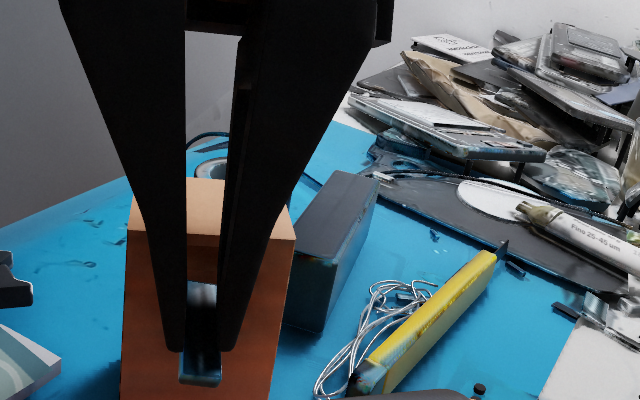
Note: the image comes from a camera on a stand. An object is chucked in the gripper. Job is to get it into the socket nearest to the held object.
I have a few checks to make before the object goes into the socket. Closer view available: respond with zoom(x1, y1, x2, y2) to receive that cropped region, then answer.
zoom(80, 200, 280, 400)
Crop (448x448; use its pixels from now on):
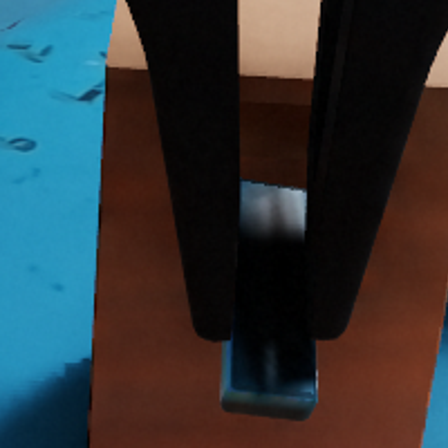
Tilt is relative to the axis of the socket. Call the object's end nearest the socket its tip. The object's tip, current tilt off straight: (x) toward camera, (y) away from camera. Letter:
x
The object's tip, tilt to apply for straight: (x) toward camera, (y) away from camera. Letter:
y
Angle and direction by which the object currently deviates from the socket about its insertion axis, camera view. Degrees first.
11° clockwise
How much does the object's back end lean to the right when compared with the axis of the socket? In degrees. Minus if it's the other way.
-1
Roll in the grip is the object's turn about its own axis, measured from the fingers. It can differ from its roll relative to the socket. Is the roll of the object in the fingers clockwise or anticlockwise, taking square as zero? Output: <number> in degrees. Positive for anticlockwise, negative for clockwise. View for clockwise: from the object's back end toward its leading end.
-13
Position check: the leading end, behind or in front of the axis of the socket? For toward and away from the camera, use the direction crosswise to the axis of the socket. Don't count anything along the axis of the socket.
behind
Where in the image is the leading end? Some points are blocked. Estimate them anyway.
[270, 192]
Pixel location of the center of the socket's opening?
[283, 131]
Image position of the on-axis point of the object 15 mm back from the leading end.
[269, 295]
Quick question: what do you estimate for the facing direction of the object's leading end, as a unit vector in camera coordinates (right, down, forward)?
[-0.14, -0.62, 0.77]
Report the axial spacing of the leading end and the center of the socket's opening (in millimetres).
10.3
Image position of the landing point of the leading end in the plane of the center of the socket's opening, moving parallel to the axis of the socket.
[268, 144]
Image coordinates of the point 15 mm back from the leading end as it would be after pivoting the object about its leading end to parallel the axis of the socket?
[272, 272]
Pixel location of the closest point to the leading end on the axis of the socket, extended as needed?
[285, 178]
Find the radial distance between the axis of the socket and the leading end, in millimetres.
2.5
